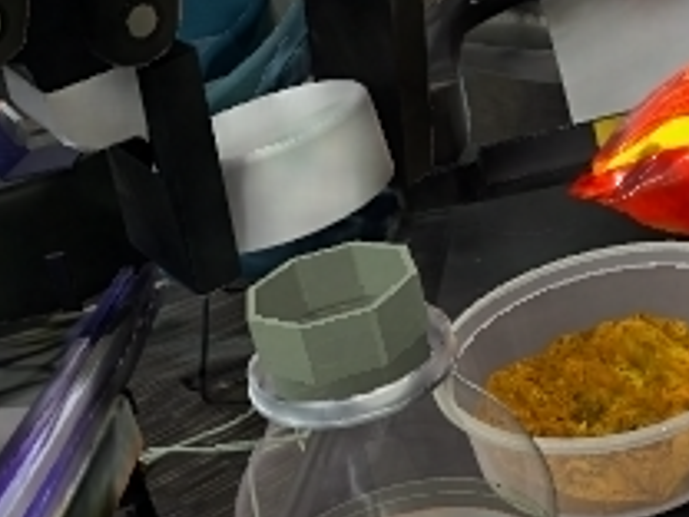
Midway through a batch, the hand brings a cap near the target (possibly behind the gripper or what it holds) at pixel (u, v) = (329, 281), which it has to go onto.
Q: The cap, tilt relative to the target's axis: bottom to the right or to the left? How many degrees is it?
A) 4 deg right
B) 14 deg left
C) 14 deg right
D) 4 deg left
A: A

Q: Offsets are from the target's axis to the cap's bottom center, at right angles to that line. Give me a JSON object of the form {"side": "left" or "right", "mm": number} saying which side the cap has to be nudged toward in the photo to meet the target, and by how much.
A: {"side": "right", "mm": 3}

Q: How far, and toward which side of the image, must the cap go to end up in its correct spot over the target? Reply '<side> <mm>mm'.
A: right 3mm

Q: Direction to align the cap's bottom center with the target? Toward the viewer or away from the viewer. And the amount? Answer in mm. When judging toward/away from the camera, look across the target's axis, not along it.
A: 1 mm away

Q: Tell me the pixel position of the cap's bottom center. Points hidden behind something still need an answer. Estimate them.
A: (286, 202)

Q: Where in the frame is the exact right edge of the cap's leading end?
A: (392, 162)

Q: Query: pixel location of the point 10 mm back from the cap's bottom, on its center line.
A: (264, 144)

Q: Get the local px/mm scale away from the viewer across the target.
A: 2.6

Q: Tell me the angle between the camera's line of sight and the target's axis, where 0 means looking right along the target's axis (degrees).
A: 65

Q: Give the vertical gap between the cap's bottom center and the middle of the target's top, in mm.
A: 15

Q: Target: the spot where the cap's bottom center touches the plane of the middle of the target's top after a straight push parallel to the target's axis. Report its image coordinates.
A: (310, 290)

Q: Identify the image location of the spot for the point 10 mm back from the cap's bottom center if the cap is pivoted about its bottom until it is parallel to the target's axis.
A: (269, 142)

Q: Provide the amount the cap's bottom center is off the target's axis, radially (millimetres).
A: 3
